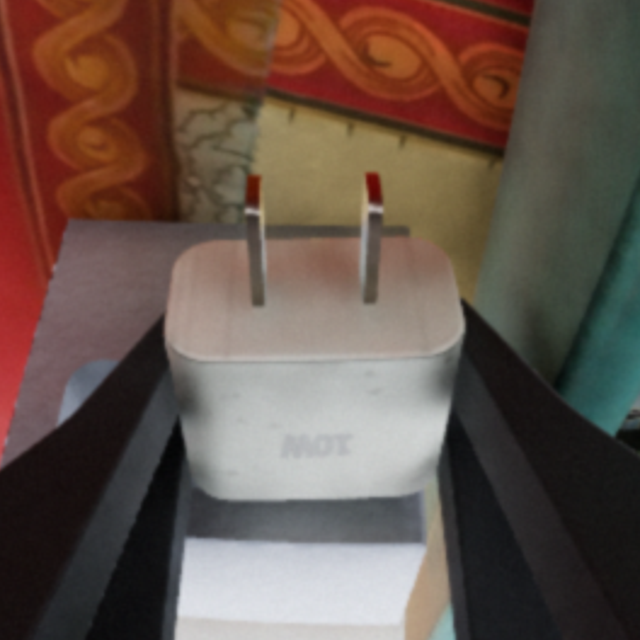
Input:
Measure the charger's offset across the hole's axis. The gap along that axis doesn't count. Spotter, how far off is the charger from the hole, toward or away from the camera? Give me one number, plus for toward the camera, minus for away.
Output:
+10 mm

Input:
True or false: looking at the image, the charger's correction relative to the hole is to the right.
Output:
False

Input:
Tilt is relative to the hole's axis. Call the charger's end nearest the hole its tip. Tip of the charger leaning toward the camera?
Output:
Yes

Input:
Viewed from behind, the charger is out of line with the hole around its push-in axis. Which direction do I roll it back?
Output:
Clockwise

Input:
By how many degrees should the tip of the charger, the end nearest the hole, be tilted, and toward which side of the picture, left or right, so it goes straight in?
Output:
2.4° to the right
